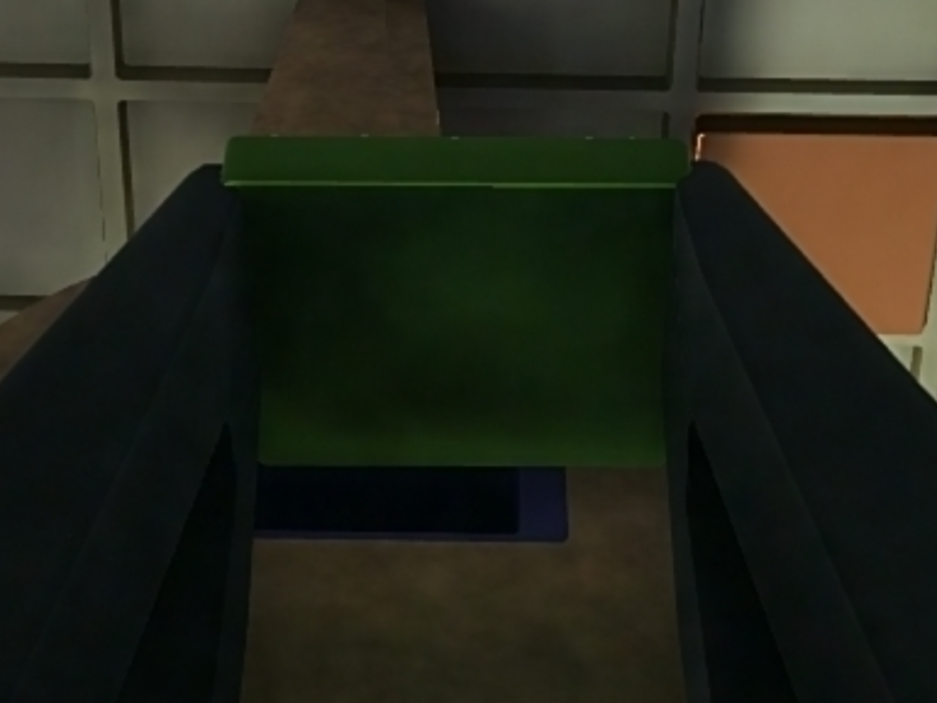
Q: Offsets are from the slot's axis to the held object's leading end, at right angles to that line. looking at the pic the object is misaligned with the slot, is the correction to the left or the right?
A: to the left

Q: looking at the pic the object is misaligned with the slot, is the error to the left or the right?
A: to the right

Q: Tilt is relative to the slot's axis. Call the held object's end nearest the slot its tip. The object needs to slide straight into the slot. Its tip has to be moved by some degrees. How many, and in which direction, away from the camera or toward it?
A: 13 degrees, toward the camera.

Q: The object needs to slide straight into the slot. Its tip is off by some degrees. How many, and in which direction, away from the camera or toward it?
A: 13 degrees, away from the camera.

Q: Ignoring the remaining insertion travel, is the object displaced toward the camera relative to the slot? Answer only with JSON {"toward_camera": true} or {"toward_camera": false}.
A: {"toward_camera": true}

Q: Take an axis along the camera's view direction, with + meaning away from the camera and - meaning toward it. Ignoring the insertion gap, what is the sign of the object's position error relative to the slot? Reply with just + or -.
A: -

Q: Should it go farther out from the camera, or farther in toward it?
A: Farther out from the camera, 4.4 mm.
